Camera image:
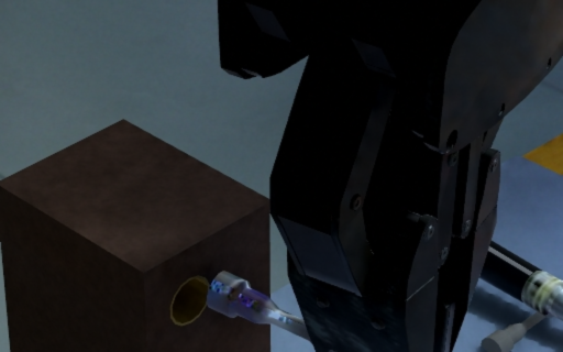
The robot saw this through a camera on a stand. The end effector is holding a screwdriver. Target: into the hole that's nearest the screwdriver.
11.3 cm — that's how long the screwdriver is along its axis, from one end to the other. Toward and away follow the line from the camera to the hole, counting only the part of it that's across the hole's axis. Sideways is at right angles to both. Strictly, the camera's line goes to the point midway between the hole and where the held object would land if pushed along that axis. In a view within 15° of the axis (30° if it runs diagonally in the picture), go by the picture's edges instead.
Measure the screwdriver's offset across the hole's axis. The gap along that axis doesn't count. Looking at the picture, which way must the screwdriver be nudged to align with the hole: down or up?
Down
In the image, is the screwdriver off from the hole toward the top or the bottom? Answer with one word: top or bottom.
top
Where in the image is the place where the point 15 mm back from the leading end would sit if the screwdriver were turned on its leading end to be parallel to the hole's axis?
(258, 313)
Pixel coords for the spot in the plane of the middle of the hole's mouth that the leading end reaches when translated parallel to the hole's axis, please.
(206, 282)
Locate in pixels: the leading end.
(217, 289)
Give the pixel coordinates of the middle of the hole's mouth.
(190, 300)
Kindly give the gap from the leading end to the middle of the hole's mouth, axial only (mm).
4.2
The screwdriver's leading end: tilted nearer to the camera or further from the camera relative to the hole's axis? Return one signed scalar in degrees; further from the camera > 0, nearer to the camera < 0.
-12
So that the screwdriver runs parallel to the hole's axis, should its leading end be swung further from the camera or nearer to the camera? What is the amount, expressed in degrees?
12° further
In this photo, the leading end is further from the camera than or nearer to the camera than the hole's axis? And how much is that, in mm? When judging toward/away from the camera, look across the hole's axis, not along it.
2.0 mm further
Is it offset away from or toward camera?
Away
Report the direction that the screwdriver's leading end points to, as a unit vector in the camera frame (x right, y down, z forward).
[-0.84, -0.35, 0.40]
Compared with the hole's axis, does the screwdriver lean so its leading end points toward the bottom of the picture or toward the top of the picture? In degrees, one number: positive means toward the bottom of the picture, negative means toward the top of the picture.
6
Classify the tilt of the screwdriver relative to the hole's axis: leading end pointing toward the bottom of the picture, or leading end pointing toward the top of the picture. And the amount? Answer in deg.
6° down
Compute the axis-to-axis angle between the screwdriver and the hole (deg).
13
